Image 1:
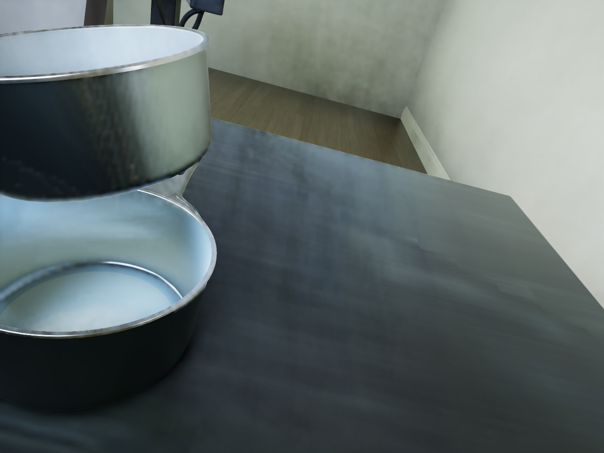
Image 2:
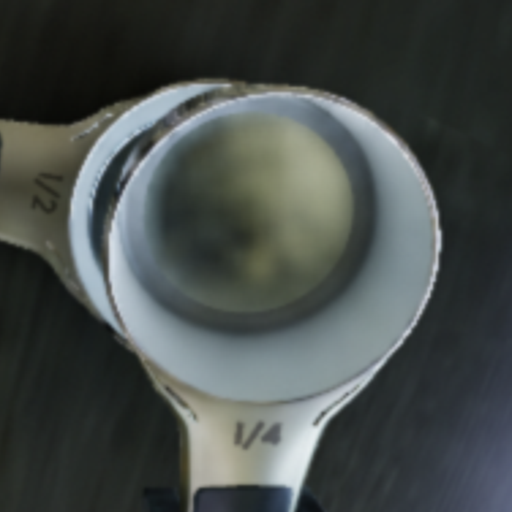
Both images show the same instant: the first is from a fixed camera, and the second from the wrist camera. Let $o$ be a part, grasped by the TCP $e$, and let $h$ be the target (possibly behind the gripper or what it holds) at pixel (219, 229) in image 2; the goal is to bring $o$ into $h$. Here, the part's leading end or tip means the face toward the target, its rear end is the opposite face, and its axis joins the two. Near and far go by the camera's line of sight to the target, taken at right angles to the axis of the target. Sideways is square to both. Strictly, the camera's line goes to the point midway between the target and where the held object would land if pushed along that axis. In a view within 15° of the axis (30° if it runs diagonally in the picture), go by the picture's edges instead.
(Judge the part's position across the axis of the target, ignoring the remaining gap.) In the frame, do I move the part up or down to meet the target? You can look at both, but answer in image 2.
down
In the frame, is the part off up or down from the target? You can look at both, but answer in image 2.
up
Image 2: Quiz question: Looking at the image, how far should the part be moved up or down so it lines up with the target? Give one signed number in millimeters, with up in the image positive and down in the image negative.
-5 mm
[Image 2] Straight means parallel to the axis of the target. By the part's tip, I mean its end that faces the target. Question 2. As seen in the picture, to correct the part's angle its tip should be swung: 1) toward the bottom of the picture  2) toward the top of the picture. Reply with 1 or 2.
1
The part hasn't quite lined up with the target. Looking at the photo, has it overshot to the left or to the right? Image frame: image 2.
It has overshot to the right.
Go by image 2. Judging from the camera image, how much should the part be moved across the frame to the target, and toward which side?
1 mm toward the left
